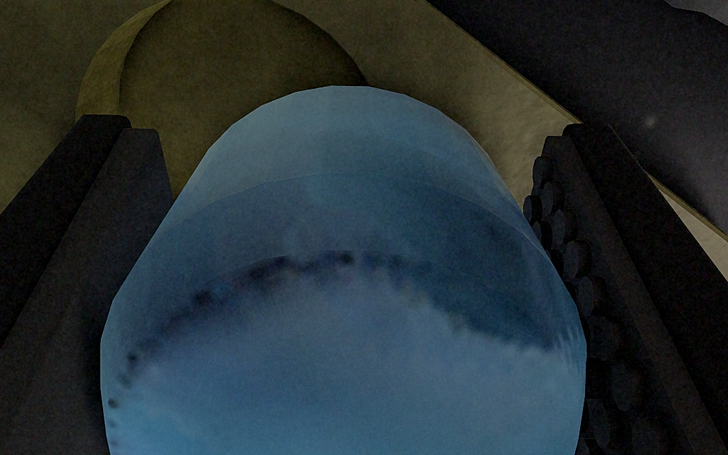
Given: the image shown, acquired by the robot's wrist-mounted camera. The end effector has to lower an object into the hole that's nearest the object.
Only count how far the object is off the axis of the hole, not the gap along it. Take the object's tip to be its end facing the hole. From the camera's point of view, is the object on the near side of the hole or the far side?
The far side.

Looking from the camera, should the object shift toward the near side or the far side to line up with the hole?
Near side

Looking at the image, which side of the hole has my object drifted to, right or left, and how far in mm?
Right, 16 mm
